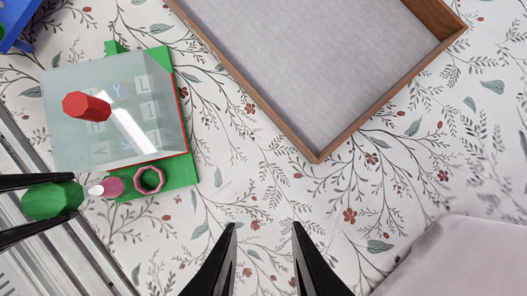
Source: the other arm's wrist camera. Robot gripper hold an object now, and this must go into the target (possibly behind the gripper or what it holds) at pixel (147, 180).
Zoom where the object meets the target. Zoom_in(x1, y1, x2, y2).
zoom_in(0, 26, 270, 296)
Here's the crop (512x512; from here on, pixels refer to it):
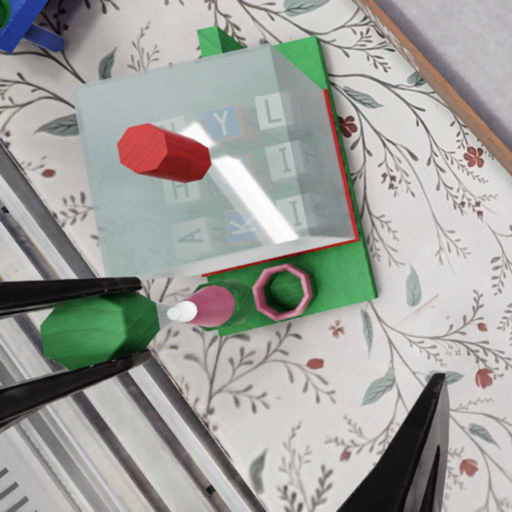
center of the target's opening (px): [280, 292]
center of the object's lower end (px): [230, 302]
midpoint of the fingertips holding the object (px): [131, 321]
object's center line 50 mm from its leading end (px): [129, 322]
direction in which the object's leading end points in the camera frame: [-0.14, 0.08, 0.99]
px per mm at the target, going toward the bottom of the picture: 1.7
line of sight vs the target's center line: 34.7°
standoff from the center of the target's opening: 33 mm
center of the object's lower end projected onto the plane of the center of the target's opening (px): [276, 292]
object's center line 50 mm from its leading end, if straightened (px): [106, 329]
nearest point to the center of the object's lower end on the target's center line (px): [235, 302]
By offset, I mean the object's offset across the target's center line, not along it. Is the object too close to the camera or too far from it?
Too far
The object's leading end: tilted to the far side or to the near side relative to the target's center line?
far side
